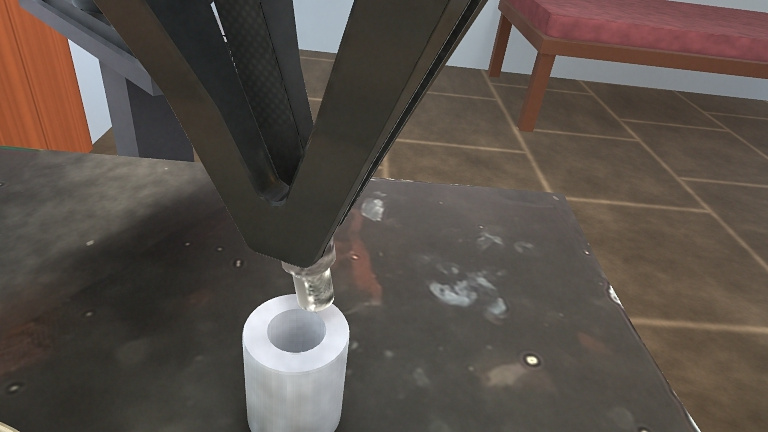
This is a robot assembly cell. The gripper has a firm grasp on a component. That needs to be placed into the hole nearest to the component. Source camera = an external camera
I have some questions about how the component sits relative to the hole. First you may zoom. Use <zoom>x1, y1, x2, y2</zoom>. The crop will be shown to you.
<zoom>240, 230, 390, 380</zoom>
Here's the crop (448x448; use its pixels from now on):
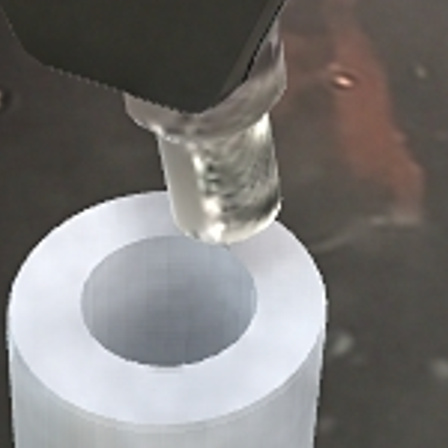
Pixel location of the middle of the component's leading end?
(228, 210)
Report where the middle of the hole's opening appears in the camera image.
(169, 298)
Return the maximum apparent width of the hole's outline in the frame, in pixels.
178
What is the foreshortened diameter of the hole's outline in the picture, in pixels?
131
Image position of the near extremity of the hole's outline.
(165, 367)
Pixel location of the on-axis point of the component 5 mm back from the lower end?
(218, 159)
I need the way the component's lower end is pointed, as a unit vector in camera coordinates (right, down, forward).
[0.08, 0.87, 0.48]
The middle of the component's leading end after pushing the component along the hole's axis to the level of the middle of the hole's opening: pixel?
(226, 241)
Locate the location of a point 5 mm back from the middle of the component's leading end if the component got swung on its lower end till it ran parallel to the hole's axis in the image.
(230, 162)
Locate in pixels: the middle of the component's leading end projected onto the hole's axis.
(170, 266)
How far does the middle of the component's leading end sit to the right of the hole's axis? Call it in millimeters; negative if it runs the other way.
+4.2
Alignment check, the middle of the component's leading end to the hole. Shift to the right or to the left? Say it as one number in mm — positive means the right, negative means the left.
-4.2
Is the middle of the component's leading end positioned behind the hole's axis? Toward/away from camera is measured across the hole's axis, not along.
yes
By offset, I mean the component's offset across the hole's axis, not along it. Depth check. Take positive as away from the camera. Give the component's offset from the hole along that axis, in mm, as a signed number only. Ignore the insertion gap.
+6.0
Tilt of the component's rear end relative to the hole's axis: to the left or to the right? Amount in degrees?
10° left
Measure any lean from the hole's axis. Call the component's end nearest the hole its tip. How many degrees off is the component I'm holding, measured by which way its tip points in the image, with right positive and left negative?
10°
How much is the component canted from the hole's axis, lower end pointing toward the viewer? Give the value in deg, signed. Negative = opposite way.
+6
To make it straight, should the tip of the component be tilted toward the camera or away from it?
The tip should be tilted 6° away from the camera.
